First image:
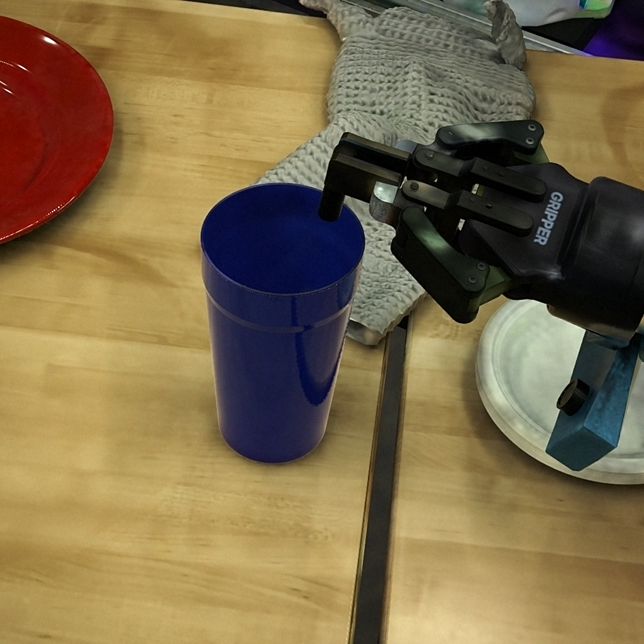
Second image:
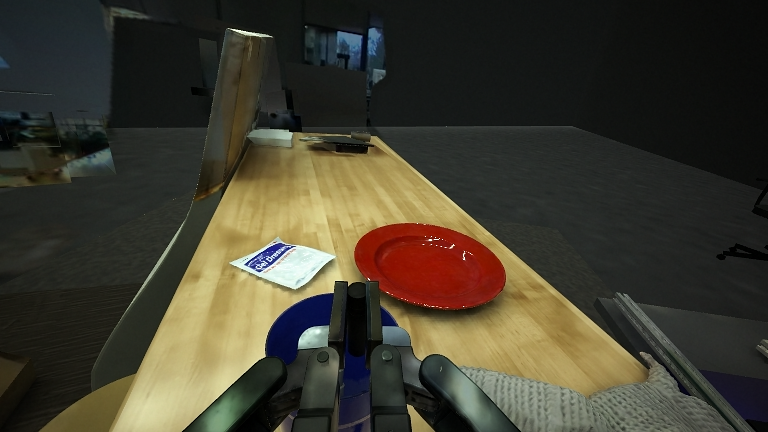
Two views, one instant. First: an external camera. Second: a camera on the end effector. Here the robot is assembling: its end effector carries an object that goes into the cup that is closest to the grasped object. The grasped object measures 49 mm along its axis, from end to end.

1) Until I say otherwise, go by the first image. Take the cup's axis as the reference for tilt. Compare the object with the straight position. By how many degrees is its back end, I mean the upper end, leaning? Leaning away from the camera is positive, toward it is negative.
-6°
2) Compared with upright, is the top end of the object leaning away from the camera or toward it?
toward
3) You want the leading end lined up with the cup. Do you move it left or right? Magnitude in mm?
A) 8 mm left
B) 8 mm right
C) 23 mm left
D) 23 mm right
C
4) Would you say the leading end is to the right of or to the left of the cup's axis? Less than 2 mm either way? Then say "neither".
Right
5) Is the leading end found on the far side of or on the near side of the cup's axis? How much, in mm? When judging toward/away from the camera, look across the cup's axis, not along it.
Far side, 7 mm
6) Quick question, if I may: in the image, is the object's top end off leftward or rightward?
It is off 7° rightward.
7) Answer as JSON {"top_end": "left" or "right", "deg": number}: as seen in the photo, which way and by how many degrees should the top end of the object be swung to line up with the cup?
{"top_end": "left", "deg": 7}
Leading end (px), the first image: (328, 213)
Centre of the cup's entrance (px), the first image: (283, 236)
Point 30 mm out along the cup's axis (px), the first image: (285, 194)
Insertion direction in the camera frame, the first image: [-0.05, 0.70, 0.72]
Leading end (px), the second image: (357, 347)
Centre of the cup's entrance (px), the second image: (336, 335)
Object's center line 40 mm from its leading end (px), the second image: (357, 300)
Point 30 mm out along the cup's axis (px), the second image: (338, 299)
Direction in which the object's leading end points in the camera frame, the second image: [-0.05, 0.83, 0.55]
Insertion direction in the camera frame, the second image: [-0.10, 0.90, 0.42]
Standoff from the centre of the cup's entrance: 12 mm
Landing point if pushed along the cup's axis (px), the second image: (356, 362)
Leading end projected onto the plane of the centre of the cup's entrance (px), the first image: (327, 230)
